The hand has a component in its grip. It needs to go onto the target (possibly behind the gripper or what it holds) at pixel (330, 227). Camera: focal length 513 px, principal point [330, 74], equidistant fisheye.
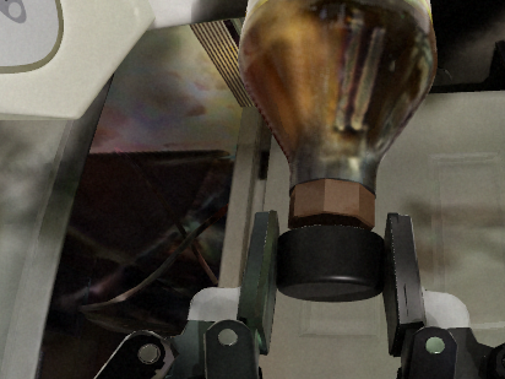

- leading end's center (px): [330, 242]
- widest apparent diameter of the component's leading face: 106 px
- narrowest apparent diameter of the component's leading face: 33 px
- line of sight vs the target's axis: 70°
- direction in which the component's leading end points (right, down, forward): [0.02, -0.80, 0.60]
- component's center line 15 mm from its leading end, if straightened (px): [328, 291]
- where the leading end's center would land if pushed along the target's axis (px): [331, 230]
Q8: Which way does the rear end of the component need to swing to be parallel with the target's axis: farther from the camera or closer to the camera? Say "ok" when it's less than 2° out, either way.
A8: ok
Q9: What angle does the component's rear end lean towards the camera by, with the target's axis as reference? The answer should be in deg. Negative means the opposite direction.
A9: -1
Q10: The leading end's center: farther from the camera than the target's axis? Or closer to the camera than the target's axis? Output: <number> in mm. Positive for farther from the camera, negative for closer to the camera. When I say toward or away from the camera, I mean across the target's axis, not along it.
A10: 2.6
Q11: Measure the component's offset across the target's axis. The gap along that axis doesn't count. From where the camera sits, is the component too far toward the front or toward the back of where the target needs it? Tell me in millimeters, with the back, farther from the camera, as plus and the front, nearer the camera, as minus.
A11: +2.6 mm
